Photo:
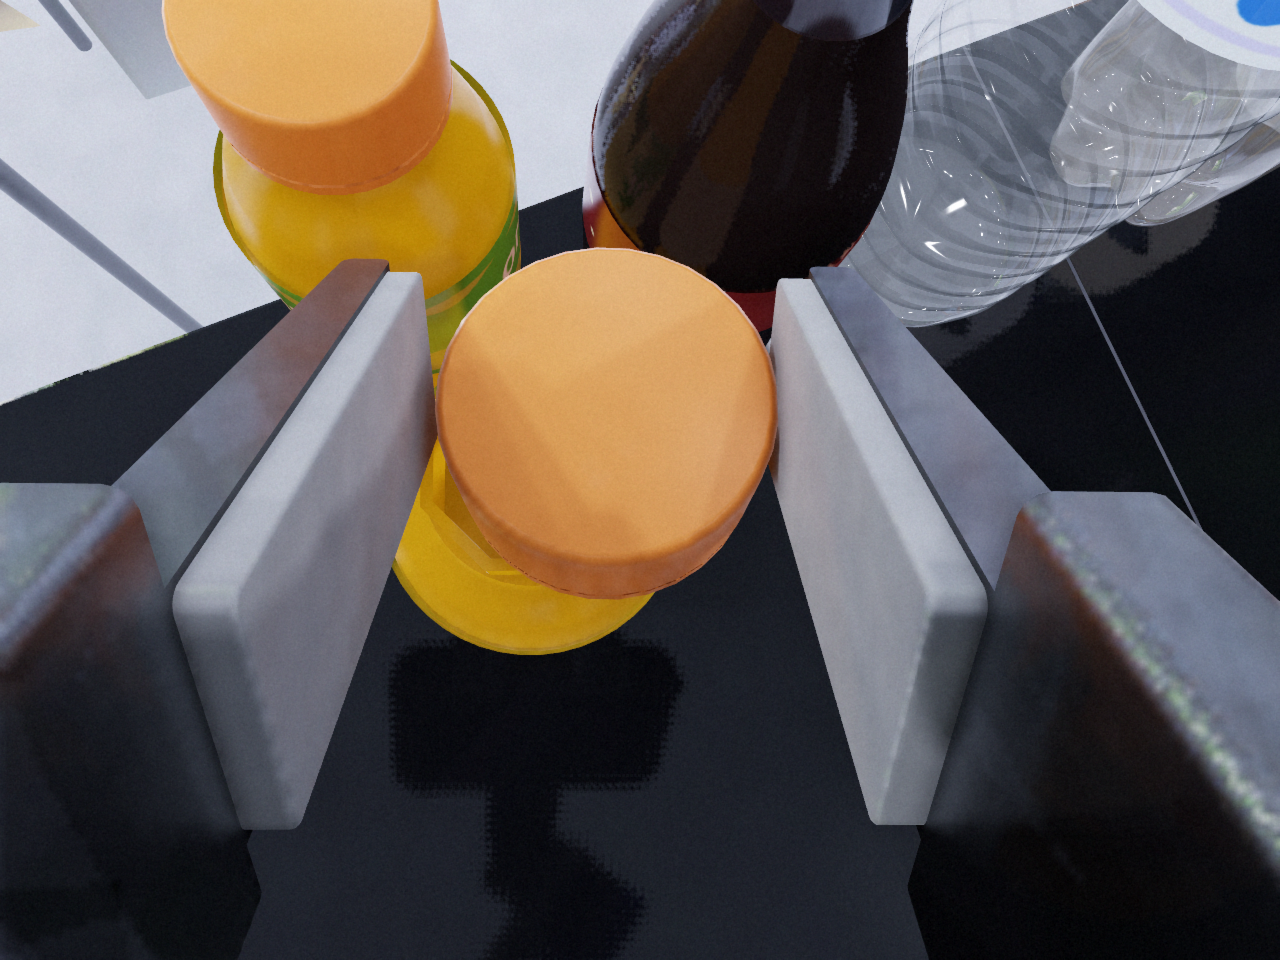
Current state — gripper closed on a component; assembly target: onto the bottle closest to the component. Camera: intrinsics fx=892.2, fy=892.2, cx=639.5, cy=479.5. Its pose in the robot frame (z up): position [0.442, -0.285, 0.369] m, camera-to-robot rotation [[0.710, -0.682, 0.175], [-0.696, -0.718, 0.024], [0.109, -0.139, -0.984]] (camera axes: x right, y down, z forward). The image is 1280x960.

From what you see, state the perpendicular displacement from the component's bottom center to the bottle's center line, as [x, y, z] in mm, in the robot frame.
[-6.0, 5.9, 0.0]
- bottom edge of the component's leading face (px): [606, 600]
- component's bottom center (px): [607, 455]
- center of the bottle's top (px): [531, 461]
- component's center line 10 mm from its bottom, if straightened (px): [614, 438]
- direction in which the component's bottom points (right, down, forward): [-0.04, 0.29, 0.96]

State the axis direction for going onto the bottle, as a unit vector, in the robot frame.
[0.00, 0.00, -1.00]
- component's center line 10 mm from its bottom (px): [607, 423]
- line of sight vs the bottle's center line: 9.2°

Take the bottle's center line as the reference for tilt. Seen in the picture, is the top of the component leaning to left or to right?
left

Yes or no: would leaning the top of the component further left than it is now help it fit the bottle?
no

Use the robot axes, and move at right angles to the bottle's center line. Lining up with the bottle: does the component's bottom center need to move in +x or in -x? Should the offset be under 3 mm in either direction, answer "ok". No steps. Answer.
-x
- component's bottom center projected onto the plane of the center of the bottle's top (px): [604, 462]

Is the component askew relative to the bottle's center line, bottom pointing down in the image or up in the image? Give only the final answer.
down

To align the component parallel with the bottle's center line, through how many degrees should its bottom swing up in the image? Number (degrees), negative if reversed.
8.9

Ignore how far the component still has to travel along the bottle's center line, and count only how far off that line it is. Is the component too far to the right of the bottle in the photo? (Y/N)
Y
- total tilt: 9.7°
